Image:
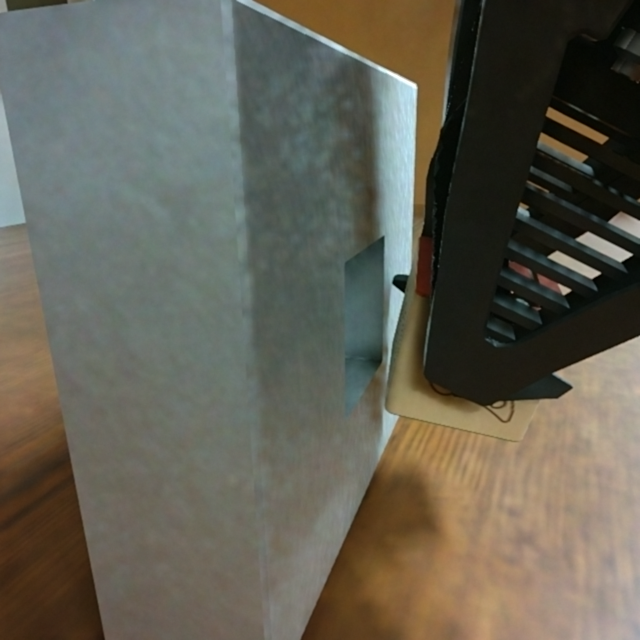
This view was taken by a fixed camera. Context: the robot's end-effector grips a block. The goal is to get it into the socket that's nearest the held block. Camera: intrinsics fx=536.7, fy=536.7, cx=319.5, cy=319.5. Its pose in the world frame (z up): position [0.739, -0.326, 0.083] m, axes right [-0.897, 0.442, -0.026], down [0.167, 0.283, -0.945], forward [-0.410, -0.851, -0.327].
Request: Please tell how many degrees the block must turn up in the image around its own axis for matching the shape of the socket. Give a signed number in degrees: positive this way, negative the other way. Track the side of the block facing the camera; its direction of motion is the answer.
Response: 11

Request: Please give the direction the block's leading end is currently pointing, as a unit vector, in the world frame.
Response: [0.80, -0.56, 0.19]

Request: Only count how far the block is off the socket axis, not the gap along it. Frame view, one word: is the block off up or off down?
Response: up

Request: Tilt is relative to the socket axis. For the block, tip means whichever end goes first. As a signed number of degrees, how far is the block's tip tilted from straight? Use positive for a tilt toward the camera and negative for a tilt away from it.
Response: +14°

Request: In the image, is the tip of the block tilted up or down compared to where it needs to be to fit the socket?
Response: up

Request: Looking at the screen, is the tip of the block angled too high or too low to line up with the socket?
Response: Too high

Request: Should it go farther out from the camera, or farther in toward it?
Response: Farther in toward the camera, 6.6 mm.

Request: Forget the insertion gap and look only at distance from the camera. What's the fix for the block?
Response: Move it toward the camera.

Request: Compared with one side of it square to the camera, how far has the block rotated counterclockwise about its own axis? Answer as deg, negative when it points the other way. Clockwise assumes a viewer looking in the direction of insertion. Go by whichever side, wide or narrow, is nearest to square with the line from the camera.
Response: 30
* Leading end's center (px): (401, 319)
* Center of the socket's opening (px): (366, 320)
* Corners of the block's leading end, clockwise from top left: (418, 233), (414, 292), (383, 413), (392, 339)
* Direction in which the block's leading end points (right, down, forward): [-0.97, -0.21, 0.09]
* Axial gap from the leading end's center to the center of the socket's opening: 6.3 mm
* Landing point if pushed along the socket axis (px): (374, 317)
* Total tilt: 15 deg
